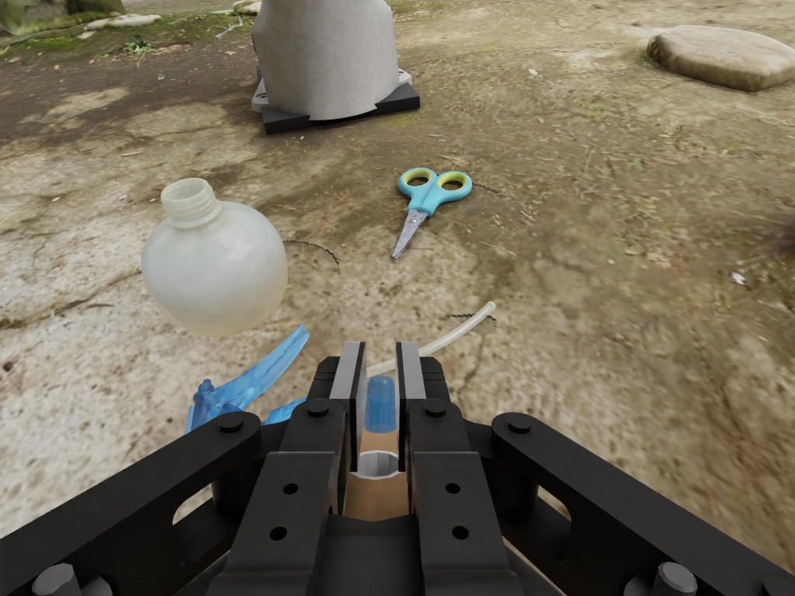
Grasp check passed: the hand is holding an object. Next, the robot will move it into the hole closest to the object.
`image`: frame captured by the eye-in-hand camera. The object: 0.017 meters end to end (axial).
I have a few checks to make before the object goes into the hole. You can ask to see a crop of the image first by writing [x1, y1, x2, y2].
[300, 350, 460, 510]
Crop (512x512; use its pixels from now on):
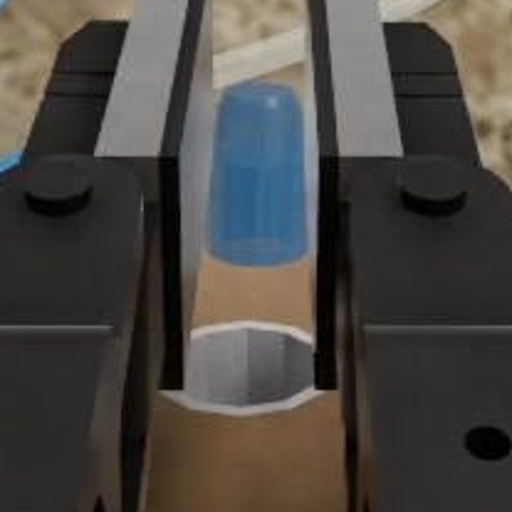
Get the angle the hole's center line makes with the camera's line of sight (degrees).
63
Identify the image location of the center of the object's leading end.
(257, 249)
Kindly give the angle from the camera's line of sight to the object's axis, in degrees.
71
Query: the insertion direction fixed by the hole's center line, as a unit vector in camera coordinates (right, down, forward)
[0.00, 0.99, 0.13]
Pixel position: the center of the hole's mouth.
(243, 365)
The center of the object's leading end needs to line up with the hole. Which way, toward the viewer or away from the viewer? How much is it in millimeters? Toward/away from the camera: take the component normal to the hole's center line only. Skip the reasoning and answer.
2.1 mm away
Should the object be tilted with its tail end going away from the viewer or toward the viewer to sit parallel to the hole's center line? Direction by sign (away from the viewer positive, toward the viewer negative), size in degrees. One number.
-4
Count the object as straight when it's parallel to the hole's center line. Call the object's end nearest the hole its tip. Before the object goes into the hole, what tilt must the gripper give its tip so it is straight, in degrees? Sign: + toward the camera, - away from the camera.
-4°
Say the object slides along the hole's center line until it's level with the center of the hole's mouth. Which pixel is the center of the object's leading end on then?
(258, 374)
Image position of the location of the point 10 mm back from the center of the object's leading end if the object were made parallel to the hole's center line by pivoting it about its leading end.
(257, 158)
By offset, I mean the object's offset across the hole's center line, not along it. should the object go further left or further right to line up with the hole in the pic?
further left
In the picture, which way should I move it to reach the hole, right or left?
left
